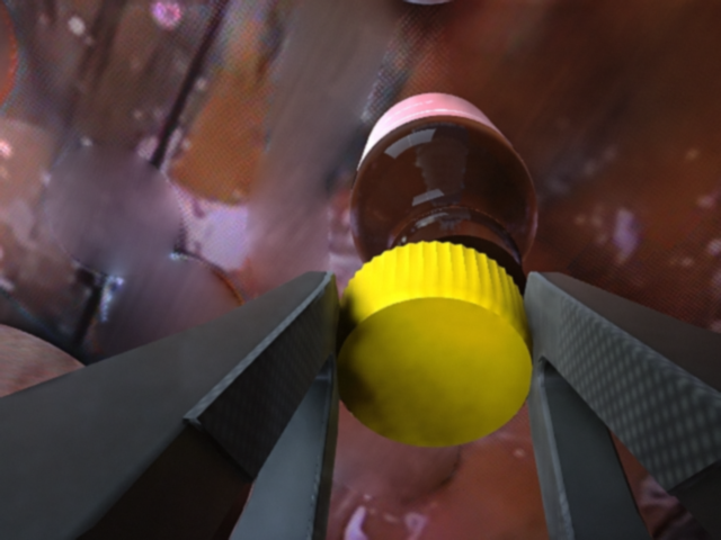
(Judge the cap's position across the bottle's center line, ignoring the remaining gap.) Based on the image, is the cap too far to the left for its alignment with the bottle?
Yes

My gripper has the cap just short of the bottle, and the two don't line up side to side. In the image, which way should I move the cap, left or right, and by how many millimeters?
Right, 5.2 mm

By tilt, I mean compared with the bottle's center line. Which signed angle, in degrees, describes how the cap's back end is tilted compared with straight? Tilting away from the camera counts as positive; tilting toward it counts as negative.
+10°

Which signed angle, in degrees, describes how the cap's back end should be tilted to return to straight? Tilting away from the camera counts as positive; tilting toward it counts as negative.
-10°
